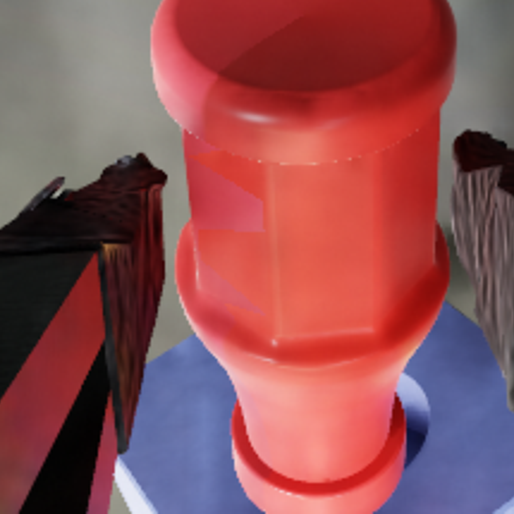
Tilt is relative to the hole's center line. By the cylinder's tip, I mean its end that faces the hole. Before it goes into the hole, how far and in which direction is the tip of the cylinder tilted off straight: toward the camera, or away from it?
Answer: 13.2° away from the camera

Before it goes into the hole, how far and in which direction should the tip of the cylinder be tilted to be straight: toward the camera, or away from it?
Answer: 13.2° toward the camera

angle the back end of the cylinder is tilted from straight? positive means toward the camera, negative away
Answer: +13.2°

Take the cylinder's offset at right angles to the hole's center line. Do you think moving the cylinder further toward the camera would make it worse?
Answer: Yes

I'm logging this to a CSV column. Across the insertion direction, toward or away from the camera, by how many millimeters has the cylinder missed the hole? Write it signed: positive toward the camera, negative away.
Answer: 18.3

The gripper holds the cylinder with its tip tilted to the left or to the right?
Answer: The tip is tilted to the left.

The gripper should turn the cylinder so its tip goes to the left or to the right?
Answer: So the tip goes to the right.
